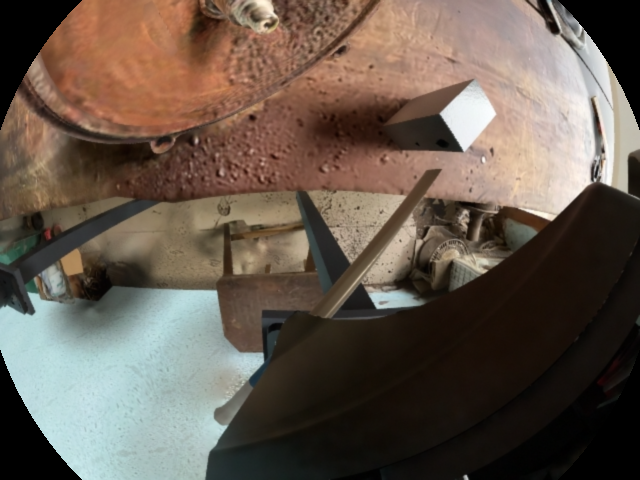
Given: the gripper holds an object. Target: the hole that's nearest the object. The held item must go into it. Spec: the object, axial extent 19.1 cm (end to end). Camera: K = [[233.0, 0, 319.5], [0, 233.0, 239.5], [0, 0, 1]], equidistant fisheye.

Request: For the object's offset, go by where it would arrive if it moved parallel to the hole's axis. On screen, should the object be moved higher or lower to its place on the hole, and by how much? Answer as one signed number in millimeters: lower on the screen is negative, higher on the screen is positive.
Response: +6.7 mm

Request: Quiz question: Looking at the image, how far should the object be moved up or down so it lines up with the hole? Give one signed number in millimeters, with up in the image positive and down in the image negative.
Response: +6.7 mm

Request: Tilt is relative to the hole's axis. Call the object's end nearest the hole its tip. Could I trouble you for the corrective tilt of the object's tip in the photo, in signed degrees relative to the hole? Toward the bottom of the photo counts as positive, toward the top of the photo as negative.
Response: +6°

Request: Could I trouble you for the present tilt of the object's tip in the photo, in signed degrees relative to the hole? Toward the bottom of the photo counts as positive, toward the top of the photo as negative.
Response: -6°

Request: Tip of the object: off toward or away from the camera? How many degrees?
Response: Away, 11°

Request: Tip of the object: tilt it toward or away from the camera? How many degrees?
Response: Toward, 11°

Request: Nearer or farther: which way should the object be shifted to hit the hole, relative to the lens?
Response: Farther

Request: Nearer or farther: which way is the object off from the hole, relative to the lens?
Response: Nearer
